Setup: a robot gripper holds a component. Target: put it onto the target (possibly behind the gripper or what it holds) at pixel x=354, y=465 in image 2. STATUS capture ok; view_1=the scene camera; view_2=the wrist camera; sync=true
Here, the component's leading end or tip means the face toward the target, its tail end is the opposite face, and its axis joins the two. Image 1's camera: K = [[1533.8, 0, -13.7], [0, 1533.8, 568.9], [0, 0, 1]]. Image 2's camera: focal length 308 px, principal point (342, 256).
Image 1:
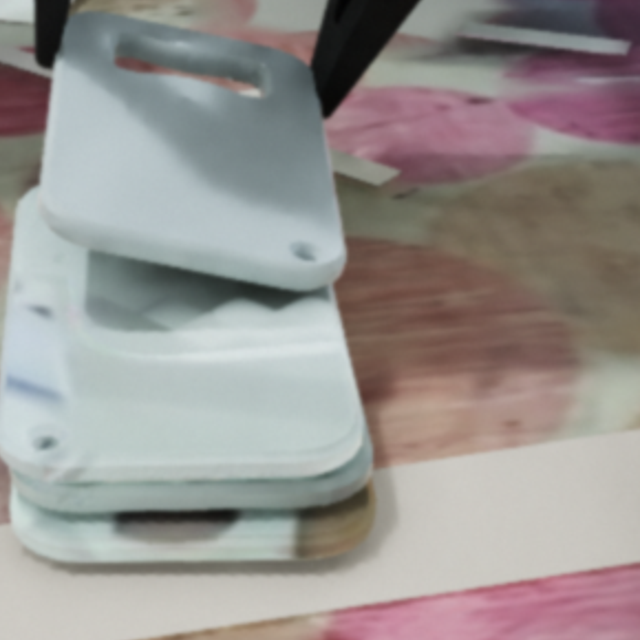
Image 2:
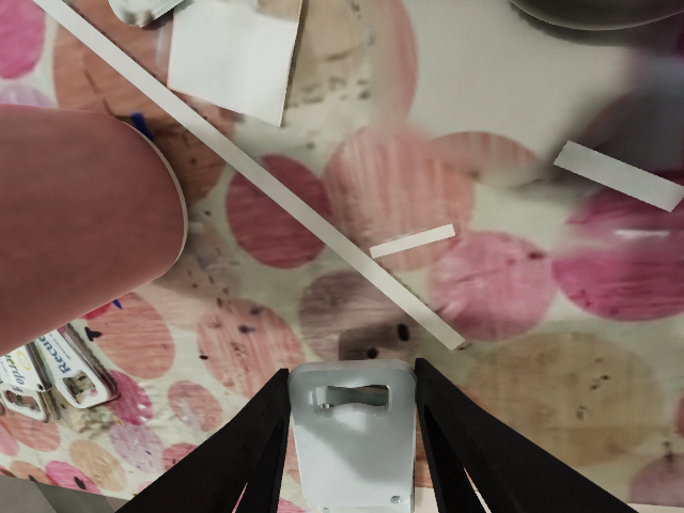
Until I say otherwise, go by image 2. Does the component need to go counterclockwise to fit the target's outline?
Yes
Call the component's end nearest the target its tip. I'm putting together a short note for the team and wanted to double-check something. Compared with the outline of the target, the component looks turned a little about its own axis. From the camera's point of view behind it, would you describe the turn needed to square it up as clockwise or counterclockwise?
Counterclockwise
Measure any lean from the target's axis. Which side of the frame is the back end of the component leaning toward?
Right
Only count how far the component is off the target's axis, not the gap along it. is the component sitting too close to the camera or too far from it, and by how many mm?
too close to the camera, 29.8 mm
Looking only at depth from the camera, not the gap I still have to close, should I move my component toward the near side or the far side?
Toward the far side.
